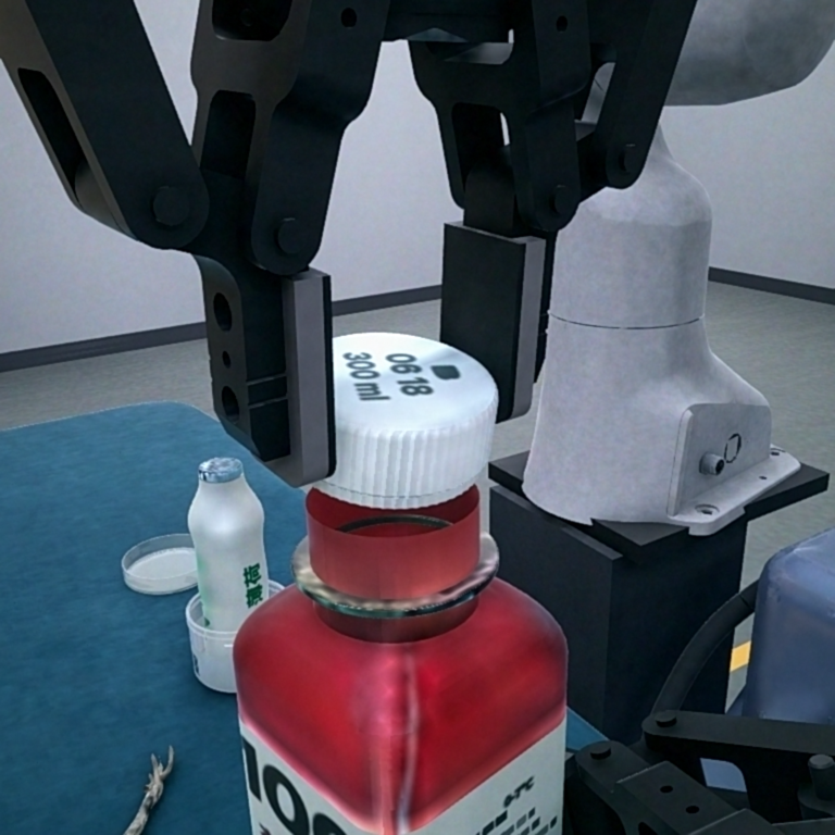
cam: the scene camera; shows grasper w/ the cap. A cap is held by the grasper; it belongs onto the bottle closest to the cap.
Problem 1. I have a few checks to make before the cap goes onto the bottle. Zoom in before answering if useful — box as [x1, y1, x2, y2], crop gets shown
[240, 370, 590, 720]
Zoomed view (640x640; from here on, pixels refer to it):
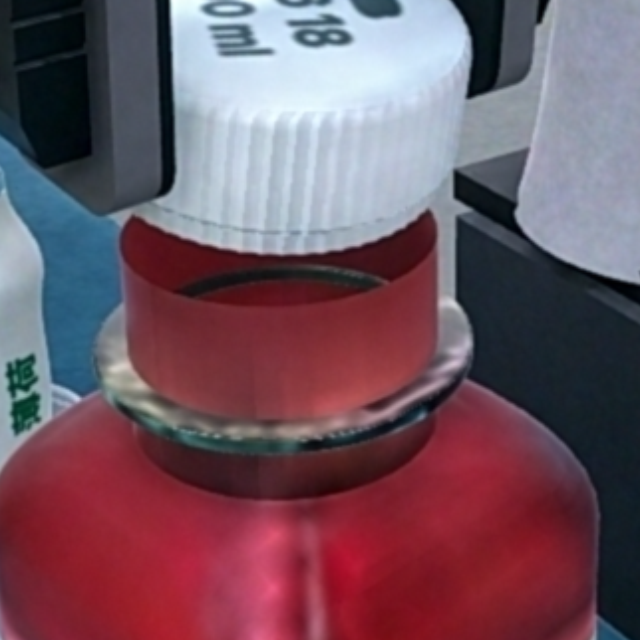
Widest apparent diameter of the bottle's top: 380 px
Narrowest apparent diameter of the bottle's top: 189 px
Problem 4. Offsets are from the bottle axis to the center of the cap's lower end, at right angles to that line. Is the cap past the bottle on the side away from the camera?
Yes
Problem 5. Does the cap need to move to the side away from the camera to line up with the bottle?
No
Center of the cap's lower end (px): (266, 150)
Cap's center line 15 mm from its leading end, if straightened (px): (261, 19)
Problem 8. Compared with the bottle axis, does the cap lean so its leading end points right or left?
Left
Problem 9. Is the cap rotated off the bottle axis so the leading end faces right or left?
Left
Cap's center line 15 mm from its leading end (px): (278, 29)
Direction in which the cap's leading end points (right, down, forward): [-0.10, 0.86, 0.50]
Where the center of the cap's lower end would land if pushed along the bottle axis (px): (274, 327)
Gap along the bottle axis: 21.8 mm
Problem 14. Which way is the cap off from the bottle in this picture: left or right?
left
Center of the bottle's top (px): (282, 334)
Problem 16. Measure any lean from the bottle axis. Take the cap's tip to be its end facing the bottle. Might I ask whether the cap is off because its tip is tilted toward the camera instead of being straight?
No
